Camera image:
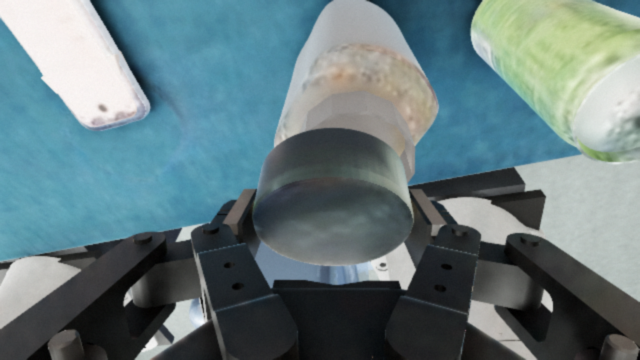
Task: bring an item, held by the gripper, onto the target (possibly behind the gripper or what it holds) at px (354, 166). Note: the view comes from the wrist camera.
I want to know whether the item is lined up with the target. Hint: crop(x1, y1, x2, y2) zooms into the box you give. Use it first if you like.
crop(160, 50, 440, 330)
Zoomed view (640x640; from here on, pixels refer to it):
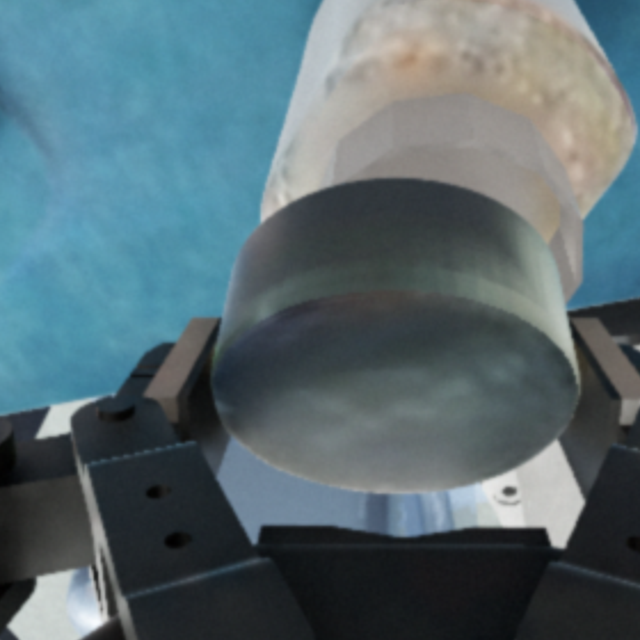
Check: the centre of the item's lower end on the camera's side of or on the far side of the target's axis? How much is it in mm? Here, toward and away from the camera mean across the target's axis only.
camera's side, 1 mm
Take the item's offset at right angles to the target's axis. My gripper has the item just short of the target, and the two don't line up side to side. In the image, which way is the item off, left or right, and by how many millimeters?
Left, 10 mm
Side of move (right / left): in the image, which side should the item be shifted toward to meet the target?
Right
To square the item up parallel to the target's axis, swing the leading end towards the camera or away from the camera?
away
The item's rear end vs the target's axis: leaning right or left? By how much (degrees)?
0°
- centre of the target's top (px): (445, 265)
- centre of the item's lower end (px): (394, 300)
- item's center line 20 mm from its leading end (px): (394, 389)
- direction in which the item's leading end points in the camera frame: [0.02, -0.76, 0.65]
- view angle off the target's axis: 35°
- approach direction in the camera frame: [0.03, -0.60, 0.80]
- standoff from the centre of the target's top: 12 mm
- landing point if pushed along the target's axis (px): (394, 264)
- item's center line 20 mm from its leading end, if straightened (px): (393, 373)
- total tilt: 12°
